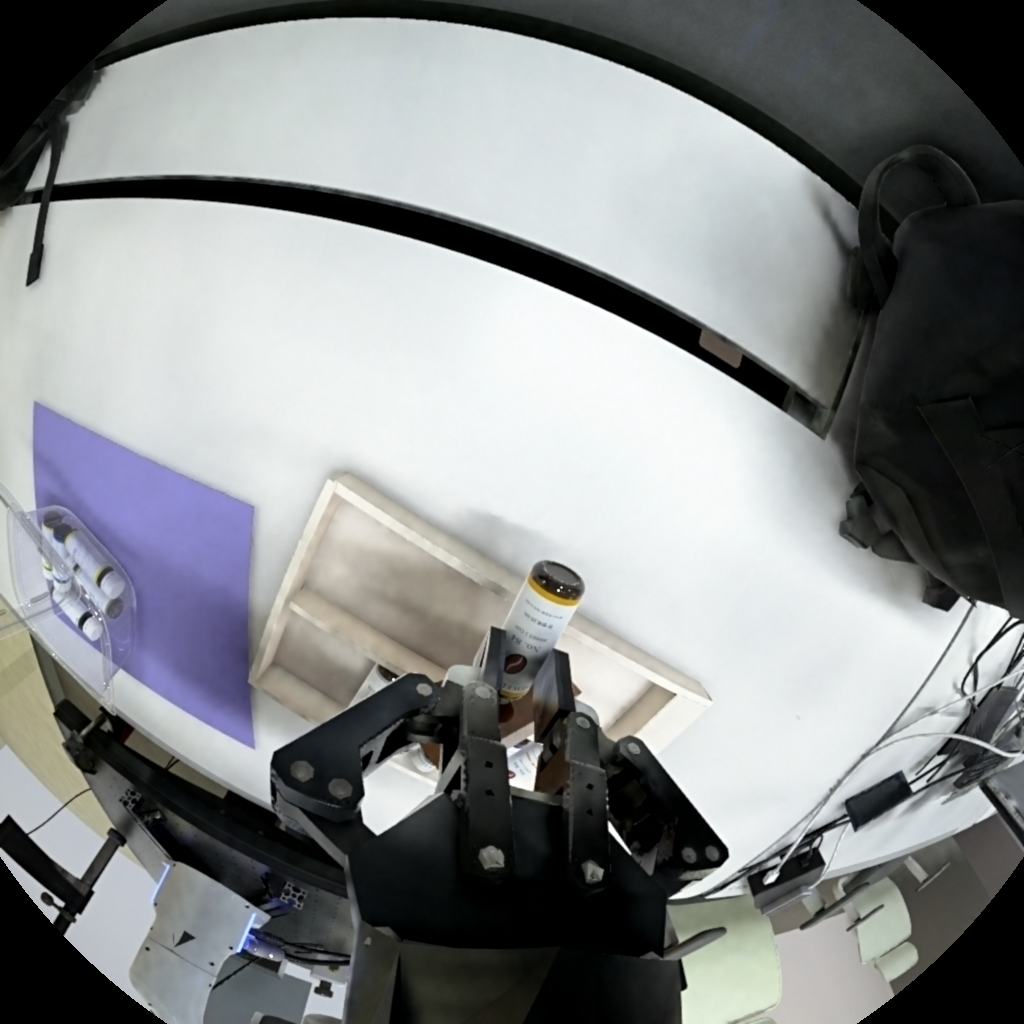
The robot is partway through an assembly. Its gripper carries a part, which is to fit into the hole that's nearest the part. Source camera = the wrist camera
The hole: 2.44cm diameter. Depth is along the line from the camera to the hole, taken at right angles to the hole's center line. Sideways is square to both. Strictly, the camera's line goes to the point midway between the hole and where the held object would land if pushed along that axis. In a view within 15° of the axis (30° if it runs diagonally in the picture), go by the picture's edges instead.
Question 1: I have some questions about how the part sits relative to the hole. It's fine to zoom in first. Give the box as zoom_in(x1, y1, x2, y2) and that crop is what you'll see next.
zoom_in(440, 490, 710, 760)
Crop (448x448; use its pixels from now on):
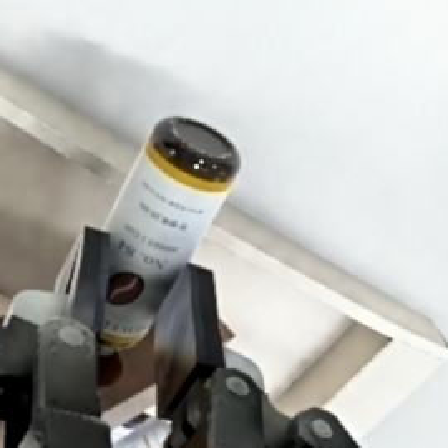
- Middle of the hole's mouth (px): [88, 352]
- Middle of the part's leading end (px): [96, 334]
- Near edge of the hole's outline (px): [70, 371]
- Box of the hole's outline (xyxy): [52, 320, 122, 386]
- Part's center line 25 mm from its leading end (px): [130, 272]
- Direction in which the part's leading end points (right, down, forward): [-0.38, 0.87, 0.31]
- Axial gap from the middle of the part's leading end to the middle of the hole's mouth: 8 mm
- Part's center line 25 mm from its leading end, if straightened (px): [147, 278]
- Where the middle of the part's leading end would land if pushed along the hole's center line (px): [80, 351]
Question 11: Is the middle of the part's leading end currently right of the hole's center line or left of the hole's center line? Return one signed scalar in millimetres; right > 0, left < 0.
-2
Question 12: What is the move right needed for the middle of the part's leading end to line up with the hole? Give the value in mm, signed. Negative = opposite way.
2
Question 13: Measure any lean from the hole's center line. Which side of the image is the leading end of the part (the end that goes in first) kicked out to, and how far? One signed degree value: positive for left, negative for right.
-10°
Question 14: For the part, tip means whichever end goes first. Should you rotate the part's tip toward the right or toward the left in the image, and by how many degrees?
Toward the left, 10°
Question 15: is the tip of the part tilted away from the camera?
yes
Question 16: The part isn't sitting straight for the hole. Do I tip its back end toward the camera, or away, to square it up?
Away
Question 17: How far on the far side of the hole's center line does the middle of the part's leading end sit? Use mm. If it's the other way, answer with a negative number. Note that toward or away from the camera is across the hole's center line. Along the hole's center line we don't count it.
-2
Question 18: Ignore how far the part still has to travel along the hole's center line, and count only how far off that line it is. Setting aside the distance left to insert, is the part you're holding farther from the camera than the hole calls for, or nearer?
Nearer
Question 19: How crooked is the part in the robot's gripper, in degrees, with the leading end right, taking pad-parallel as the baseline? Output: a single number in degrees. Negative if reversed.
0
